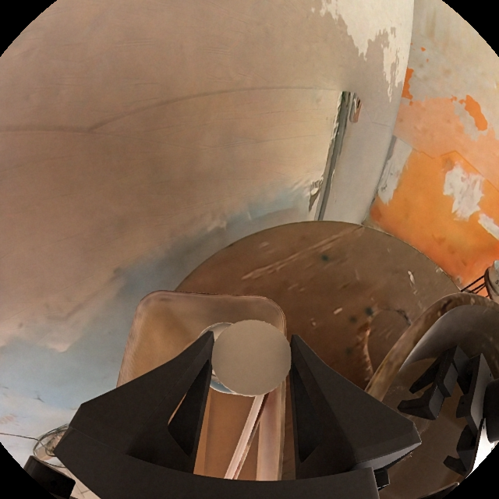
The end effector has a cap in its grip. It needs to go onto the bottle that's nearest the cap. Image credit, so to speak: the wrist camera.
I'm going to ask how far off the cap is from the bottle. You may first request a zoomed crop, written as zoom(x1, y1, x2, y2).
zoom(160, 240, 370, 450)
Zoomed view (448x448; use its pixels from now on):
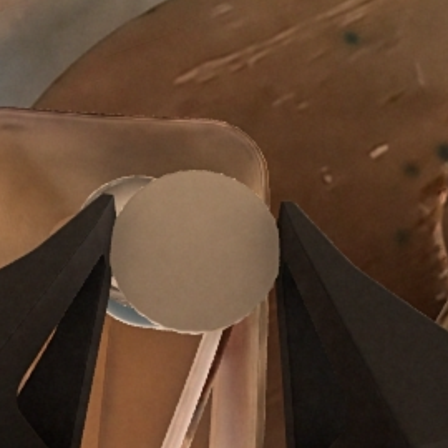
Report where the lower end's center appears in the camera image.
(195, 258)
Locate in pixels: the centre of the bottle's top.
(135, 233)
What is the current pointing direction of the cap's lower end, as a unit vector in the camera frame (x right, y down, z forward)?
[0.01, 0.65, 0.76]
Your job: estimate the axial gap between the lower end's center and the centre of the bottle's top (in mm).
1.0
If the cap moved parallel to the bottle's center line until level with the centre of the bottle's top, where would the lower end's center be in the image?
(195, 259)
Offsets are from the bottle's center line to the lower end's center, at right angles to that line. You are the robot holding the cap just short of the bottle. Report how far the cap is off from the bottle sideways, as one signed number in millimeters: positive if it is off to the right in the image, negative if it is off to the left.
+16.0 mm
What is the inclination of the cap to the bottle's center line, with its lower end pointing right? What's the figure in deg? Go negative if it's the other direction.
-1
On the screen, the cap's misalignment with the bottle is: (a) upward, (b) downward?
(b) downward
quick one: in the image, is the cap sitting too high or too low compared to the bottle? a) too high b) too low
b
